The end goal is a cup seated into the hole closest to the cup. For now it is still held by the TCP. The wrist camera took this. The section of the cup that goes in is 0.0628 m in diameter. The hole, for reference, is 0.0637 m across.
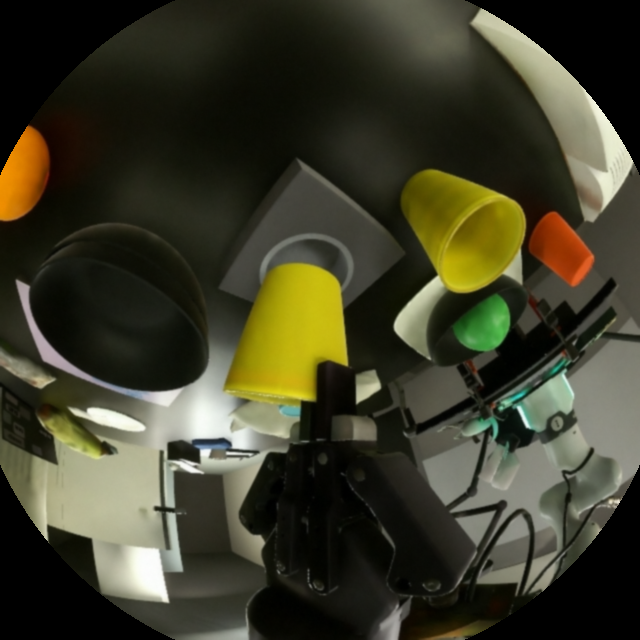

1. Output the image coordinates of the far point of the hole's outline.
[313, 303]
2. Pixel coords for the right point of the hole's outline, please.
[348, 266]
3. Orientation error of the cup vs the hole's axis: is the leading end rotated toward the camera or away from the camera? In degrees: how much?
15° toward
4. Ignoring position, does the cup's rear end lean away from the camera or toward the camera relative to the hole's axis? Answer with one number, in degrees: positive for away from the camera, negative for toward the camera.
15
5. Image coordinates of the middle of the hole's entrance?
[307, 275]
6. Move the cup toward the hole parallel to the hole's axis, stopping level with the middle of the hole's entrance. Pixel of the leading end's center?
[300, 275]
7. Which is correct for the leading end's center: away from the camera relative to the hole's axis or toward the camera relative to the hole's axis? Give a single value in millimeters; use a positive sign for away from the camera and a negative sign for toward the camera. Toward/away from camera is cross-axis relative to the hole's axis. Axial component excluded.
-1
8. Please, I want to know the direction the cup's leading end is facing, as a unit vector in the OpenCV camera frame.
[0.09, -0.91, 0.40]
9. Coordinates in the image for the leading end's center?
[302, 284]
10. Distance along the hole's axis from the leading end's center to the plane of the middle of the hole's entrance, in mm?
11 mm
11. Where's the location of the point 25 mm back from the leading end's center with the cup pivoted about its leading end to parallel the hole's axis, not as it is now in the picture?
[307, 309]
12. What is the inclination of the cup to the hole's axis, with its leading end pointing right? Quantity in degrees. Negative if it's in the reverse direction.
17
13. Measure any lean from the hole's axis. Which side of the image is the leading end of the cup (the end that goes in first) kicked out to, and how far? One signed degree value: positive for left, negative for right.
-17°
